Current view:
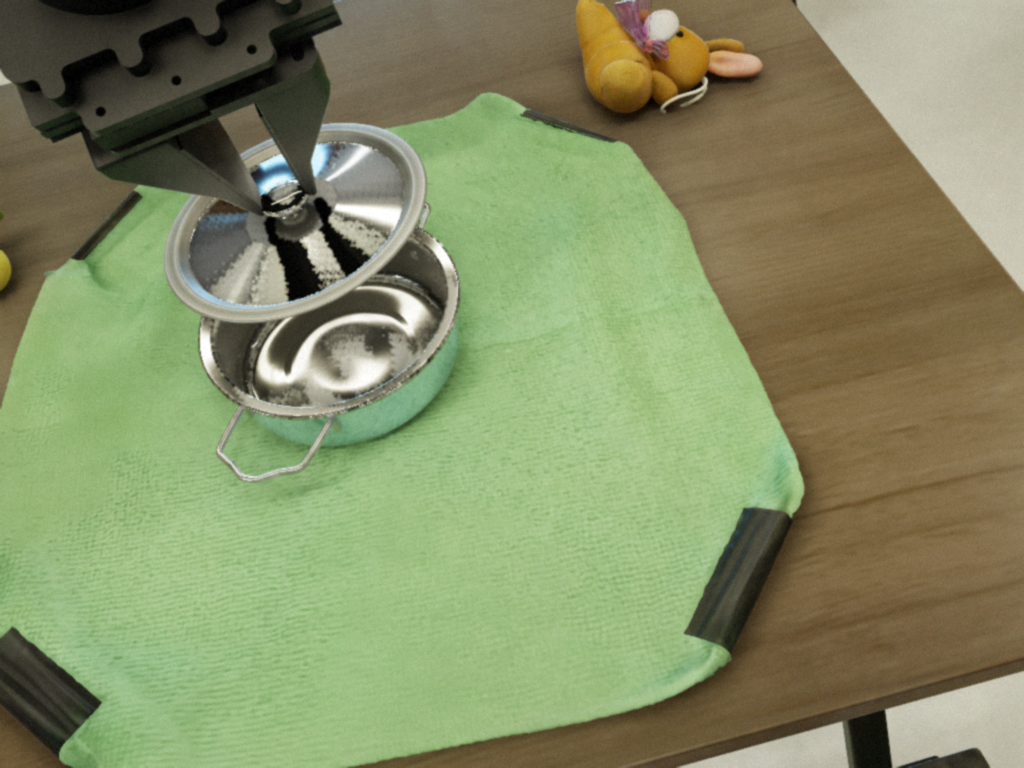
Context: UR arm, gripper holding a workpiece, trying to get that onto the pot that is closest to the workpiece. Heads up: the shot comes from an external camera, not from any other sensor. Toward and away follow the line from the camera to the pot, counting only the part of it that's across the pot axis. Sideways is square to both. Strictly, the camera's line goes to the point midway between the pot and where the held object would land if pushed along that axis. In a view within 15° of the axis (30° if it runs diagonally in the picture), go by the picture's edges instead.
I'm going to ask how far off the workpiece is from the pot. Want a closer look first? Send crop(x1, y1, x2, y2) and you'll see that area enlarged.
crop(110, 10, 610, 510)
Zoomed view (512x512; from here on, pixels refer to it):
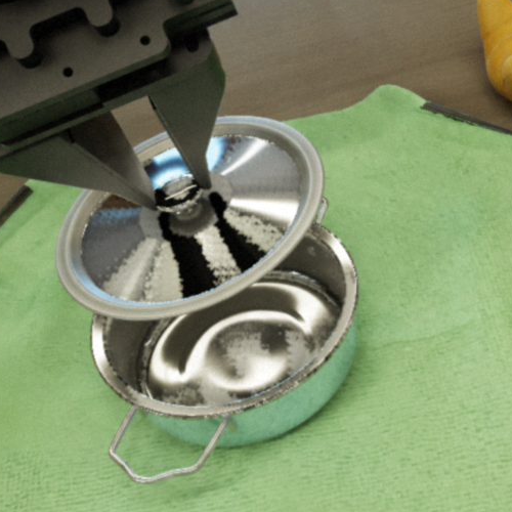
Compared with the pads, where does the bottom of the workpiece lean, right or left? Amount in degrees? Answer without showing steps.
0 deg
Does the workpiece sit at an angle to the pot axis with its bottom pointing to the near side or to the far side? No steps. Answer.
Near side
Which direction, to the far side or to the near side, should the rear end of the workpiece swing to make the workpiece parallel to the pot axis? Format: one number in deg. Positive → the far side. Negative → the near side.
-2
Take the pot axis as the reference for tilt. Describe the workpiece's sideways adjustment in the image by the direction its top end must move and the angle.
Right, 5°
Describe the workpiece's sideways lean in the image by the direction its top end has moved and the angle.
Left, 5°
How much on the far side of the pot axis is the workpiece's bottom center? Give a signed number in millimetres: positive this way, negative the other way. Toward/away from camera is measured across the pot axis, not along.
15.9
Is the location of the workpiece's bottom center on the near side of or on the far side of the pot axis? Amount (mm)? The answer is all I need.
15.9 mm to the far side
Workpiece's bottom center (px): (190, 214)
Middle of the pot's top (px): (223, 303)
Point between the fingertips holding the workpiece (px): (174, 184)
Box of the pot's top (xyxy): [89, 207, 356, 417]
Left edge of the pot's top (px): (91, 358)
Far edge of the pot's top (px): (186, 220)
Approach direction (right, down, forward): [0.13, 0.59, 0.80]
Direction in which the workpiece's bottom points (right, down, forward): [0.22, 0.58, 0.78]
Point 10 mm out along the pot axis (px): (214, 285)
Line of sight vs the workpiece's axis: 53 deg
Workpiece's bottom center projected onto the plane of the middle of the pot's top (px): (216, 273)
